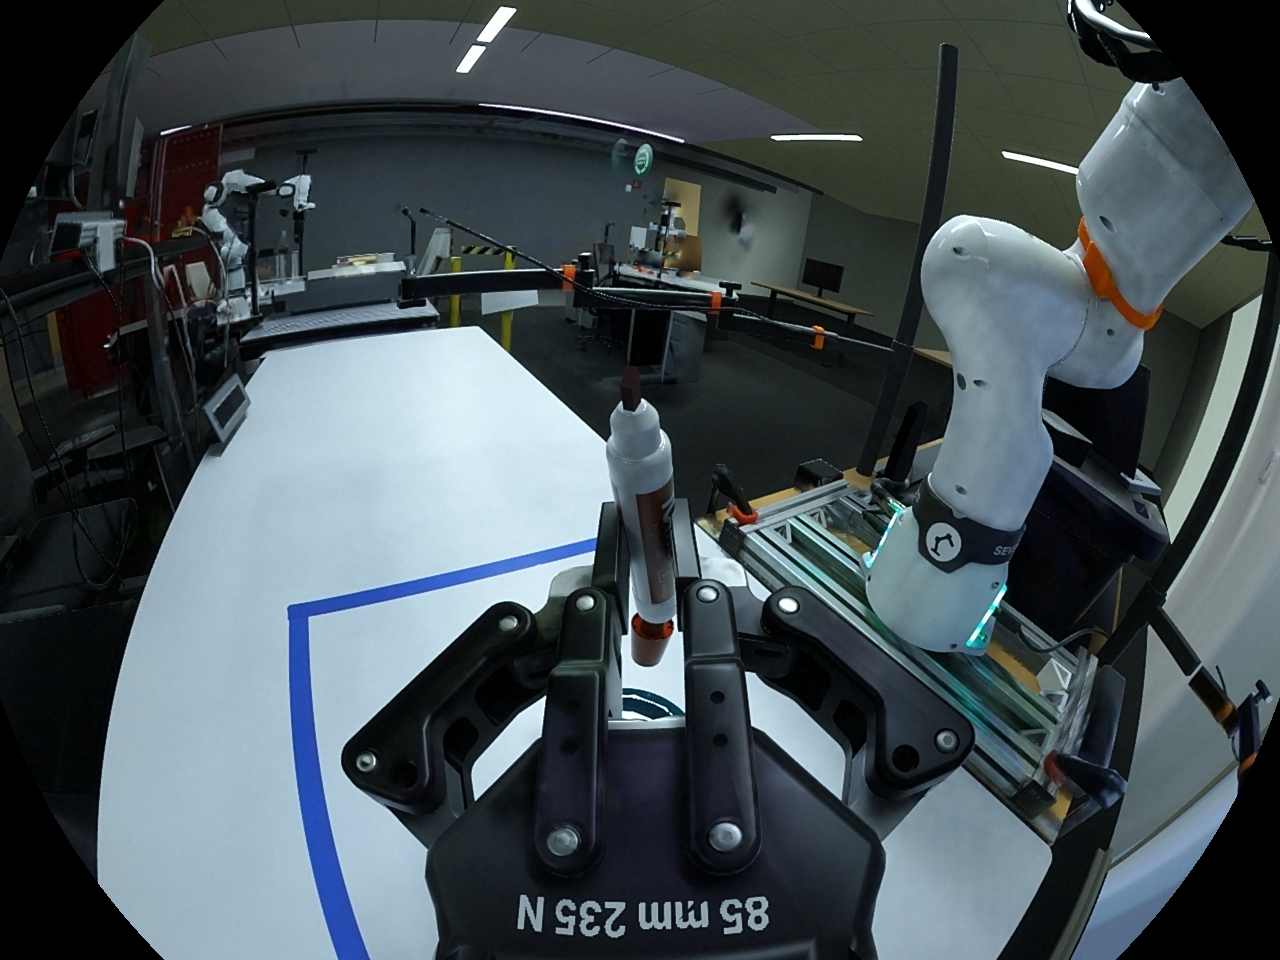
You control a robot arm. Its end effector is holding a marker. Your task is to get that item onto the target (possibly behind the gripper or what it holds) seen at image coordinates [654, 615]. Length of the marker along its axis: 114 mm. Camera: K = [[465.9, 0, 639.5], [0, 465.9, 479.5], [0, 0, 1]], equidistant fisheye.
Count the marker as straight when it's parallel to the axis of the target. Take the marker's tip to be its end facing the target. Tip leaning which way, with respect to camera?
Away from the camera.
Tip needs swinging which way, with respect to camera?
Toward the camera.
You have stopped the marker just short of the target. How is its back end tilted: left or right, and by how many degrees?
Left, 8.2°
